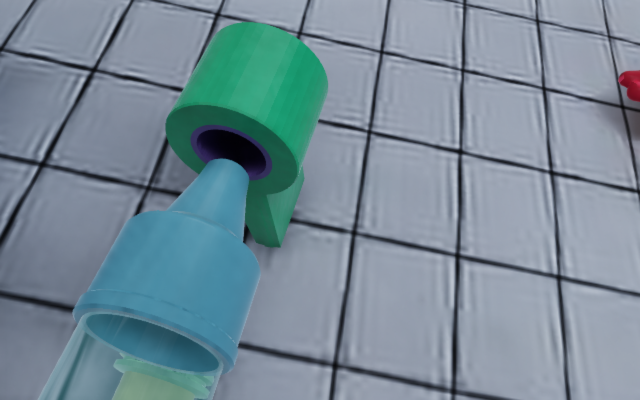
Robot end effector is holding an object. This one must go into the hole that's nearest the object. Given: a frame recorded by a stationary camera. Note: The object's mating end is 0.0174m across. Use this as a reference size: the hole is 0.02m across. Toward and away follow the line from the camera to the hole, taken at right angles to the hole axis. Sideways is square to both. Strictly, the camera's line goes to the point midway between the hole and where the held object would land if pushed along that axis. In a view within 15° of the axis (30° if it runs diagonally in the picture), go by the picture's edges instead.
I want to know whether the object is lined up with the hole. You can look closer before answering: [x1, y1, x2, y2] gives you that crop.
[90, 40, 380, 330]
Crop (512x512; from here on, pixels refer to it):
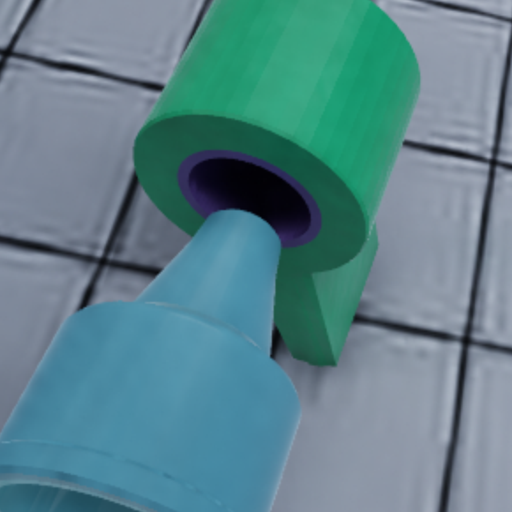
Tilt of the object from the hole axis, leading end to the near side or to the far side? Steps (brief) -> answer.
If it were straight, the object would be seen about 59° from end-on
It's seen about 56° from end-on
Its rear end leans 59 - 56 = 3° to the near side, so its leading end points to the far side
So: Far side
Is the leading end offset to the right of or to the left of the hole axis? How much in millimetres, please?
Right, 1.3 mm
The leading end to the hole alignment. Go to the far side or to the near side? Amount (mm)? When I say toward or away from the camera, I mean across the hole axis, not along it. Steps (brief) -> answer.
Leading end at (245, 231), hole at (249, 201)
Gap along the axis ≈ 7.4 mm
Pushed straight in, it lands at (262, 192)
Its miss has a component of 13.6 px to the near side
Scale that way ≈ 3.53 px/mm
Offset = 13.6 / 3.53 = 3.9 mm
So: Far side, 3.9 mm
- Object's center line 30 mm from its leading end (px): (168, 407)
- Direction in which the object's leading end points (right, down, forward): [0.23, -0.79, 0.57]
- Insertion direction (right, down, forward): [0.26, -0.81, 0.52]
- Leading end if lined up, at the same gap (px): (232, 239)
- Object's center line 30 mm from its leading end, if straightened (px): (164, 411)
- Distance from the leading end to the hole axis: 4.1 mm
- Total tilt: 3 deg
